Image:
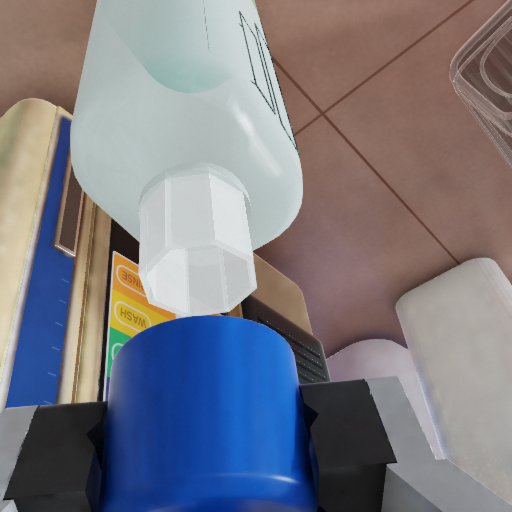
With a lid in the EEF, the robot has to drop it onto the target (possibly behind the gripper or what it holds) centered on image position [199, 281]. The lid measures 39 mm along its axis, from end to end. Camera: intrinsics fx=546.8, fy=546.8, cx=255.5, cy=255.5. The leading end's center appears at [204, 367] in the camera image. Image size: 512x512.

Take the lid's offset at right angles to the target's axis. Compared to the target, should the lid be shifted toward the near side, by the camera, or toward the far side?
Toward the far side, 5.5 mm.
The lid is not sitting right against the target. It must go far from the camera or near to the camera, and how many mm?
Far from the camera, by 5.5 mm.
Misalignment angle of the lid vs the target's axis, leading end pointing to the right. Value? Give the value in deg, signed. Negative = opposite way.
1
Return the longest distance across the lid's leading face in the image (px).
183
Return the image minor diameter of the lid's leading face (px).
98
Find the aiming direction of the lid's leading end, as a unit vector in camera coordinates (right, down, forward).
[-0.10, -0.73, 0.68]
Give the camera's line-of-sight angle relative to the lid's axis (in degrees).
58
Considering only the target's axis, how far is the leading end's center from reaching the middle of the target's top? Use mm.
23.2 mm
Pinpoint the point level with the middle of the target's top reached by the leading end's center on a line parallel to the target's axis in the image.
[198, 262]
